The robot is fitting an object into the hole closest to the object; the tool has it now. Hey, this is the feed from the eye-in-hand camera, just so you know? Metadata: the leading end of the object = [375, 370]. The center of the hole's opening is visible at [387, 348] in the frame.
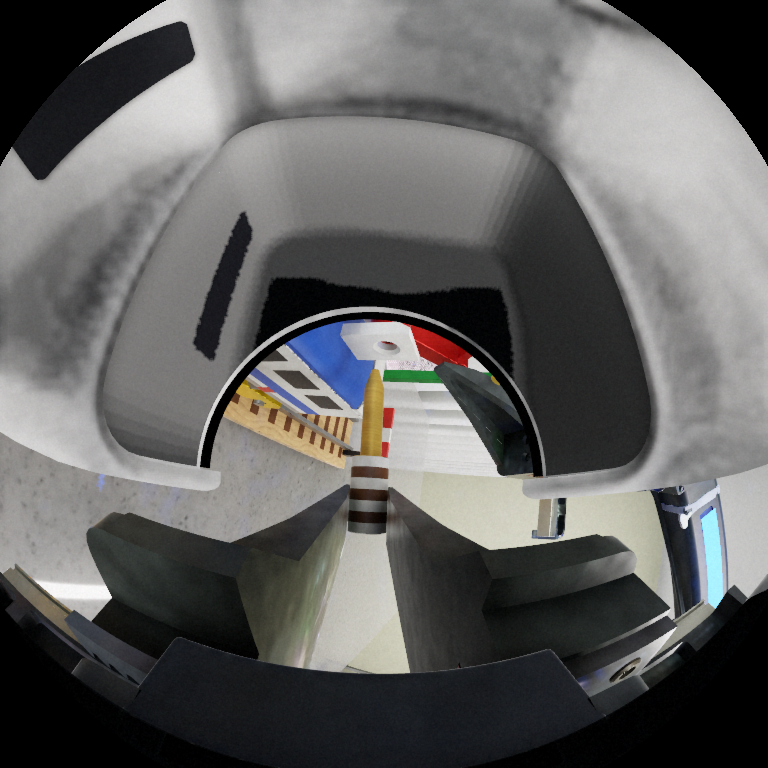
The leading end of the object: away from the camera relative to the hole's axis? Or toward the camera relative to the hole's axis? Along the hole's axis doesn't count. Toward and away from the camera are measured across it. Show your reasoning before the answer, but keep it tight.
Leading end at [375, 370], hole at [387, 348]
Gap along the axis ≈ 10.5 mm
Pushed straight in, it lands at [380, 348]
Its miss has a component of 1.7 px away from the camera
Scale that way ≈ 1.12 px/mm
Offset = 1.7 / 1.12 = 1.5 mm
=> away

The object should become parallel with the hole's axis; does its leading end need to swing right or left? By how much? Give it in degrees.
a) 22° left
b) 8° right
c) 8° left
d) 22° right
b

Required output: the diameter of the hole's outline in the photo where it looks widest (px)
24 px

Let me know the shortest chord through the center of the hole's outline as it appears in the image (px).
11 px

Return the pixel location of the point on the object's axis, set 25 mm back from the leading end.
[372, 430]

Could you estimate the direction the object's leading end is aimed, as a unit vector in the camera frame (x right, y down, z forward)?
[0.04, -0.93, 0.37]

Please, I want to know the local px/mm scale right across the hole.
2.4
